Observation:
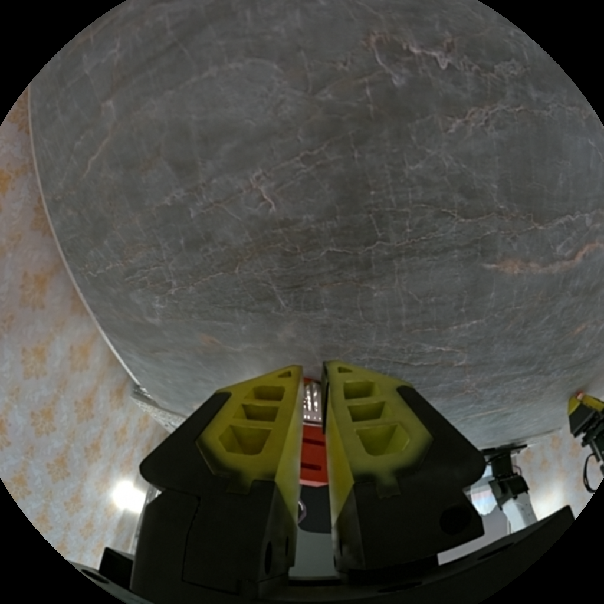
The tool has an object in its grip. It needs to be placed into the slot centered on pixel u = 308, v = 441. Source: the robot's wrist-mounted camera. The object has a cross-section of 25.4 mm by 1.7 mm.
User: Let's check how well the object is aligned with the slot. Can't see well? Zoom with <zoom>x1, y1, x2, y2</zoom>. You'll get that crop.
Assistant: <zoom>230, 340, 400, 510</zoom>
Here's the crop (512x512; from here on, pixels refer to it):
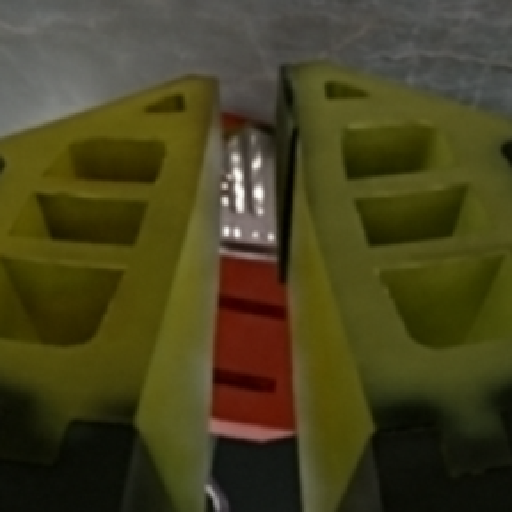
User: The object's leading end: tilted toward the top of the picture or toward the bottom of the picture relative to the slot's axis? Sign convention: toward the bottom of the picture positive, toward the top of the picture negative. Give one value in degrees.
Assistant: +2
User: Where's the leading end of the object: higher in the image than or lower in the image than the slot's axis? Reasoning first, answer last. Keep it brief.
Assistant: Leading end at [256, 254], slot at [236, 304]
Gap along the axis ≈ 57.5 mm
Pushed straight in, it lands at [199, 317]
Its miss has a component of 15.3 px toward the bottom of the picture
Scale that way ≈ 3.51 px/mm
Offset = 15.3 / 3.51 = 4.4 mm
So: Lower
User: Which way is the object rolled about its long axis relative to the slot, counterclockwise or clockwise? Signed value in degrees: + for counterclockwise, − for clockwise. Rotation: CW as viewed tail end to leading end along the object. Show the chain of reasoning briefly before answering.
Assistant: Across its leading end, its midline runs from [205, 247] to [307, 261]
Matched to the slot, that would run from [205, 248] to [307, 260]
So it's rolled about 1° clockwise
So: -1
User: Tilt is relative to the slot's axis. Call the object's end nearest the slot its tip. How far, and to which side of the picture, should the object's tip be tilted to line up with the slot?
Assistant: 15° to the left
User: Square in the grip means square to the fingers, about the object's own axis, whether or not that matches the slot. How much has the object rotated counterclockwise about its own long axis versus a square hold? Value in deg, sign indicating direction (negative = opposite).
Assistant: -10
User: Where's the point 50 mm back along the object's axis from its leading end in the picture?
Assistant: [249, 129]
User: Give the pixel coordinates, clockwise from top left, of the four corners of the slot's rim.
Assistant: [186, 286], [287, 307], [285, 320], [184, 300]
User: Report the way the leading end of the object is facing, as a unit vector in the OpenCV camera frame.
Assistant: [0.06, 0.76, 0.65]
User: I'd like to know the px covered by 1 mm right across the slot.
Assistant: 3.7
